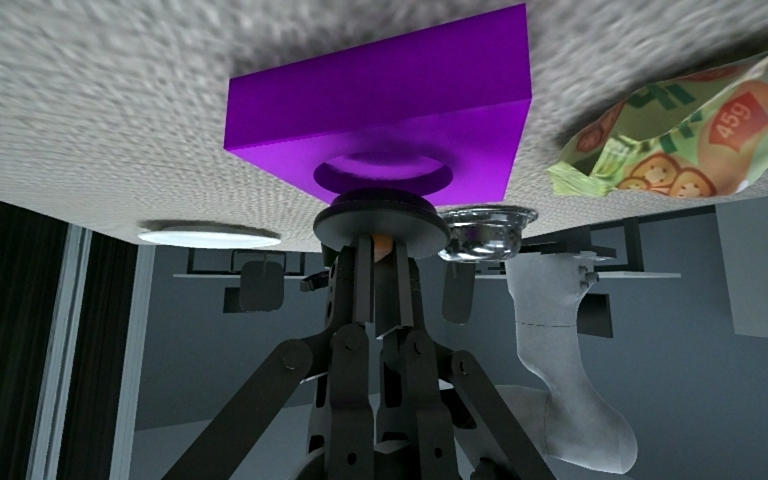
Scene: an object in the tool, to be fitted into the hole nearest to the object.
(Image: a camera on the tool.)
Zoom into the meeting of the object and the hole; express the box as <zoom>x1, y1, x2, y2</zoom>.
<zoom>260, 90, 490, 320</zoom>
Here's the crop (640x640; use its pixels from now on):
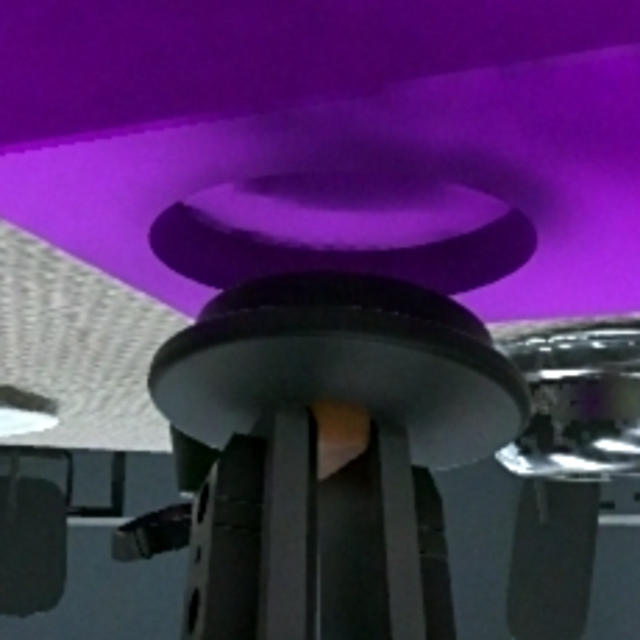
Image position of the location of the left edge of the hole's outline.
(153, 252)
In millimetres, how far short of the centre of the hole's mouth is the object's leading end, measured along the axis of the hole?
15.5 mm
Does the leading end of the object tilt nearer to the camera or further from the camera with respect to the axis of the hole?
further
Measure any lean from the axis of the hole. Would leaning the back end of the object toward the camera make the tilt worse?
Yes
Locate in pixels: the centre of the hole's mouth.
(343, 254)
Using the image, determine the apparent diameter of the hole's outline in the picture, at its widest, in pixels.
388 px
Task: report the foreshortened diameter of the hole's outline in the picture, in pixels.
134 px
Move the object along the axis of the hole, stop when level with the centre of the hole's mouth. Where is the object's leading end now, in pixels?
(344, 255)
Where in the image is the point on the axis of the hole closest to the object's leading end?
(342, 346)
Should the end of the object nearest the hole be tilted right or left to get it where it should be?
left
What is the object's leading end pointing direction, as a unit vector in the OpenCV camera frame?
[0.07, -0.93, 0.36]
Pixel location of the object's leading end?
(343, 347)
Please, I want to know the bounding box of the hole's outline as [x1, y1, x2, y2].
[148, 171, 536, 306]
